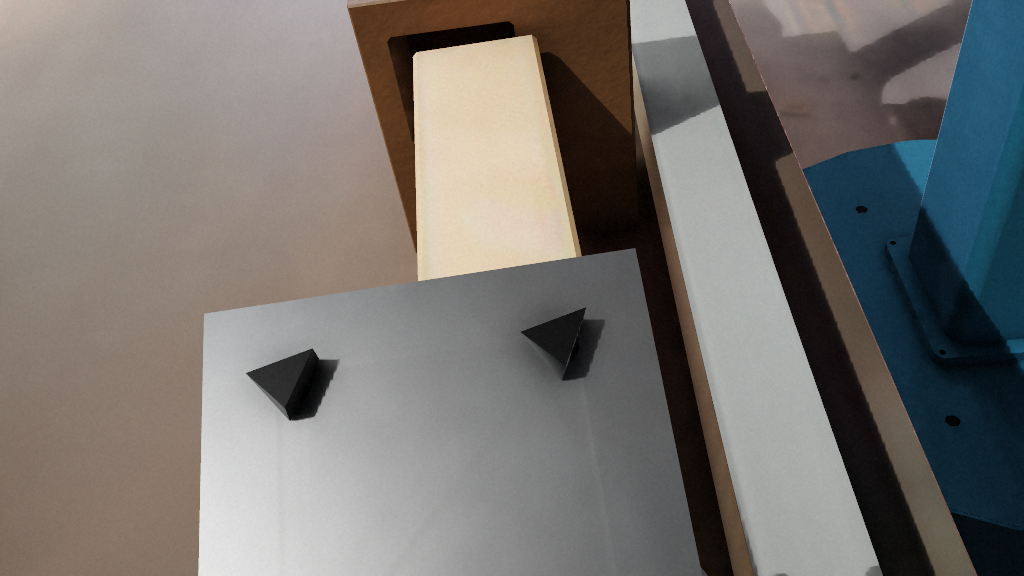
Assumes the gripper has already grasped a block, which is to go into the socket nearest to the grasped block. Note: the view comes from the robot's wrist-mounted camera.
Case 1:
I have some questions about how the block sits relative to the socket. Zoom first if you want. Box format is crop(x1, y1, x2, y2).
crop(320, 0, 690, 370)
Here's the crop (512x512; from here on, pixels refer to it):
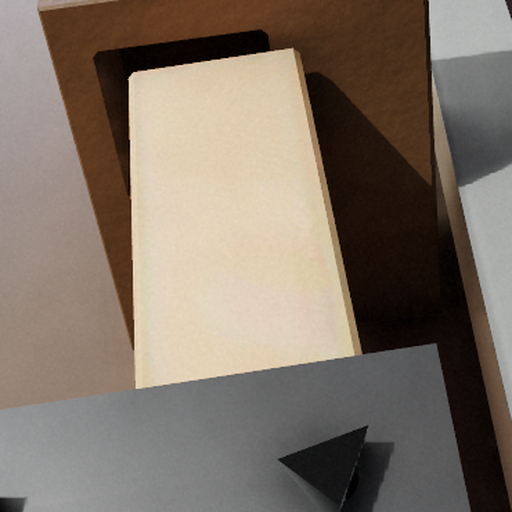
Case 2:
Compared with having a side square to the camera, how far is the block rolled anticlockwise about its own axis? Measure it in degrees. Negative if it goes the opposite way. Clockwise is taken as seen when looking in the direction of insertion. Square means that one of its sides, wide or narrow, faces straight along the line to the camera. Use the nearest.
+2.3
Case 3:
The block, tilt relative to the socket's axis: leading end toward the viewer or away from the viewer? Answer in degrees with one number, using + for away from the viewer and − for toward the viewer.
-1.8
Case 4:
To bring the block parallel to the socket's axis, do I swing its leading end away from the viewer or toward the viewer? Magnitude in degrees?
1.8° away
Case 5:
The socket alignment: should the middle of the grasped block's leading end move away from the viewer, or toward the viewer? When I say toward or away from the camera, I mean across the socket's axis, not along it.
Toward
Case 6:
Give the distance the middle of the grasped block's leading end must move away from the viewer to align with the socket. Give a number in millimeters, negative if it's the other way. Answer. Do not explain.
-1.2
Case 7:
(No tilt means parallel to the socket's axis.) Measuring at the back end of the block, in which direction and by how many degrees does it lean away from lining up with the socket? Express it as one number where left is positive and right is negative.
-3.5°
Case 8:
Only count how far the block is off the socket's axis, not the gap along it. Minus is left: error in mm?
6.3 mm
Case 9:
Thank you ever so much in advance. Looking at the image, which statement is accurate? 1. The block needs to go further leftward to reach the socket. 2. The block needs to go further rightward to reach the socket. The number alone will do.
1
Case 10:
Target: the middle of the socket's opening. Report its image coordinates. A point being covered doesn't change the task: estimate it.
[194, 118]
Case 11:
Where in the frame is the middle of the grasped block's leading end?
[225, 131]
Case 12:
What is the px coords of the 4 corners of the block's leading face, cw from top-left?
[127, 71], [298, 45], [313, 187], [158, 210]
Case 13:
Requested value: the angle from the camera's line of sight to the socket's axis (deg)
31.4
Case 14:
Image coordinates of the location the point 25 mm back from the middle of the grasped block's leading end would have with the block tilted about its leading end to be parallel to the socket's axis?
[225, 203]
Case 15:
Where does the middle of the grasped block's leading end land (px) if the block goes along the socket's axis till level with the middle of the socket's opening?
[224, 124]
